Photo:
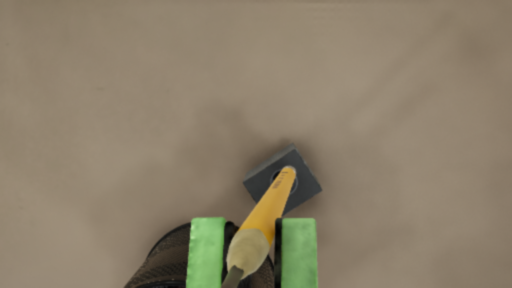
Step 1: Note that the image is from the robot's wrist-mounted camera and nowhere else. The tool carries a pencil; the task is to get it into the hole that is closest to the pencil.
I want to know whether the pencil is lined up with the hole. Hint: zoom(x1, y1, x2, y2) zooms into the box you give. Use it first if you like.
zoom(260, 110, 360, 210)
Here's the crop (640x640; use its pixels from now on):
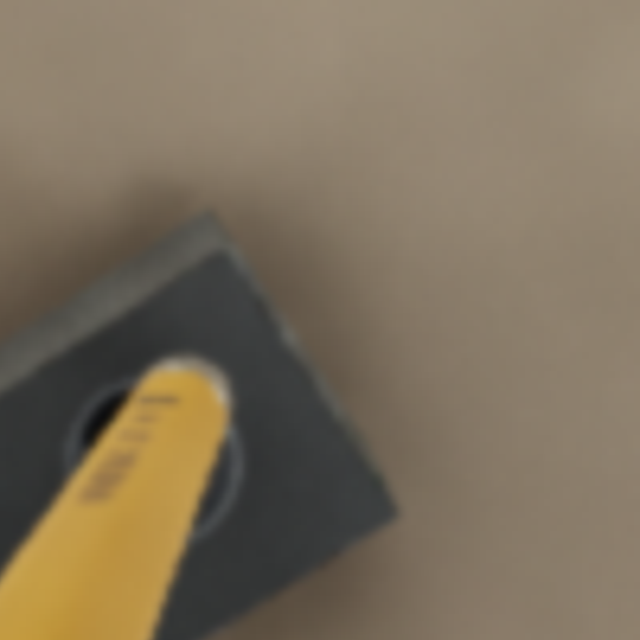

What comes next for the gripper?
Swing the pencil's tail end 4 degrees to the right and 4 degrees toward the bottom of the picture, pivoting on its leading end. Move the pencil 2.6 mm to the left and 6.0 mm toward the bottom of the picture. Then slide it straight in.

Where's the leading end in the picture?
(187, 398)

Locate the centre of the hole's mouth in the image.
(153, 463)

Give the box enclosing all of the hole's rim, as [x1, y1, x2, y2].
[72, 384, 233, 541]

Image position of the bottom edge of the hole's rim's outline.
(152, 542)

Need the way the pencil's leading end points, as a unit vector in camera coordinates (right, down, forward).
[0.11, -0.03, 0.99]

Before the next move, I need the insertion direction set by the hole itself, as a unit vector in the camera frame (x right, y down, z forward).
[0.05, -0.09, 0.99]

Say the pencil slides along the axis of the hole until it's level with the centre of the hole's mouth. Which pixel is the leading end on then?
(185, 389)

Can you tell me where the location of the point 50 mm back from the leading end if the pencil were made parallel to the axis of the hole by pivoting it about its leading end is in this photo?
(204, 518)
